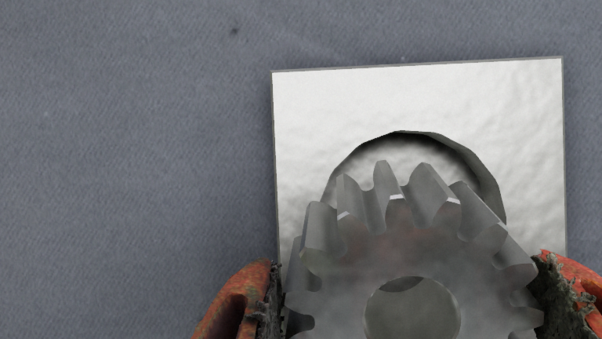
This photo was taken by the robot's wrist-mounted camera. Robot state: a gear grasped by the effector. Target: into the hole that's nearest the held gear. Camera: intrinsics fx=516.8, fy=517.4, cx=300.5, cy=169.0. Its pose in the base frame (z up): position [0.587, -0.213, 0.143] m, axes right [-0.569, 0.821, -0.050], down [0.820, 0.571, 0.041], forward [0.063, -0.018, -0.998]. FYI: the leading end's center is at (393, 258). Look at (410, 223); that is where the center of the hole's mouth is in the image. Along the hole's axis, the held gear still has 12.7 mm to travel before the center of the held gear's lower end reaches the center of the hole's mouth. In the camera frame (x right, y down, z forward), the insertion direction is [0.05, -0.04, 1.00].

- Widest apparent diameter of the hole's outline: 188 px
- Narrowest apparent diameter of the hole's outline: 185 px
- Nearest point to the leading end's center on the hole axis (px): (420, 232)
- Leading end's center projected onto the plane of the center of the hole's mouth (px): (386, 246)

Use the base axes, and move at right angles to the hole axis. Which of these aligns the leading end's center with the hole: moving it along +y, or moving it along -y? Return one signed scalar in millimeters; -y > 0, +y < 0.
-1.5

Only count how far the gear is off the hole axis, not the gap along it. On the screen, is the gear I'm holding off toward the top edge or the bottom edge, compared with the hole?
bottom

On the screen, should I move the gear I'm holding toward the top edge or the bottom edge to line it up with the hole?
top

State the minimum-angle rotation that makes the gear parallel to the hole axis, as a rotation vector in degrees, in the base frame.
[6, -10, 0]

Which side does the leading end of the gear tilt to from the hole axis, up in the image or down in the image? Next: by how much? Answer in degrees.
Up, 11 degrees

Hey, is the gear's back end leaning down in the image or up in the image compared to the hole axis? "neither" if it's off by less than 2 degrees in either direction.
Down

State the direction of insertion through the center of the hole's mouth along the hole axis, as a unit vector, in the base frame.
[0.00, 0.00, -1.00]

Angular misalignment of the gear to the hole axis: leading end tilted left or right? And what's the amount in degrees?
Right, 1 degree

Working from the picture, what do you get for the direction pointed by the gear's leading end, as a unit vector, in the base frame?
[-0.17, -0.10, -0.98]
